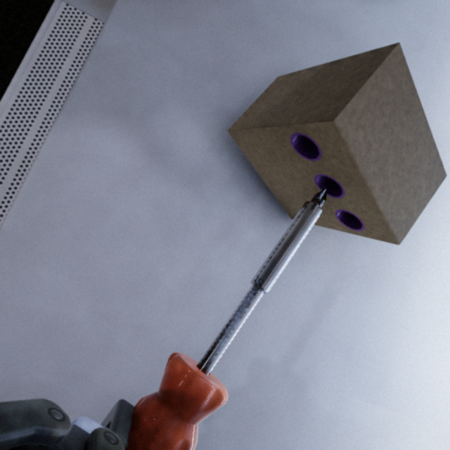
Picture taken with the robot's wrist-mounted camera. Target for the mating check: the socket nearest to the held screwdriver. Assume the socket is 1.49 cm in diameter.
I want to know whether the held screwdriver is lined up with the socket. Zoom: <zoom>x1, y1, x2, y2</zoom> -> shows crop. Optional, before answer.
<zoom>270, 140, 370, 240</zoom>
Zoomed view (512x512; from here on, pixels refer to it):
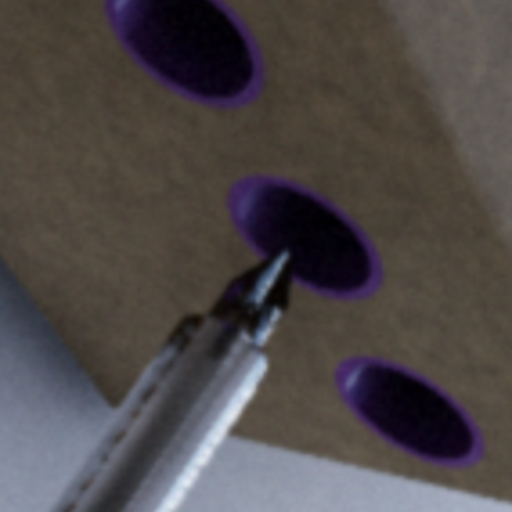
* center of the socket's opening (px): (303, 238)
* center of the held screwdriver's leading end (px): (286, 253)
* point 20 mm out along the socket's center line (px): (187, 385)
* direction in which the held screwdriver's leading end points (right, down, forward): [0.58, -0.79, 0.21]
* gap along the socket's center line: 5 mm
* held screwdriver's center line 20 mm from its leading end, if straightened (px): (165, 406)
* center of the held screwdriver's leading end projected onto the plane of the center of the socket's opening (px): (317, 213)
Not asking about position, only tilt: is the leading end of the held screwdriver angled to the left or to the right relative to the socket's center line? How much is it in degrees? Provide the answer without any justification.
left, 4°
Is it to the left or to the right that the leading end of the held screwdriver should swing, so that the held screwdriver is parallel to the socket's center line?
right
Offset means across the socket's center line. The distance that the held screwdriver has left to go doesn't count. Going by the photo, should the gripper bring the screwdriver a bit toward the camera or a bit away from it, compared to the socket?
A bit away from the camera, 5 mm.
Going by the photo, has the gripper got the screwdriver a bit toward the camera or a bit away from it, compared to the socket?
A bit toward the camera, 5 mm.
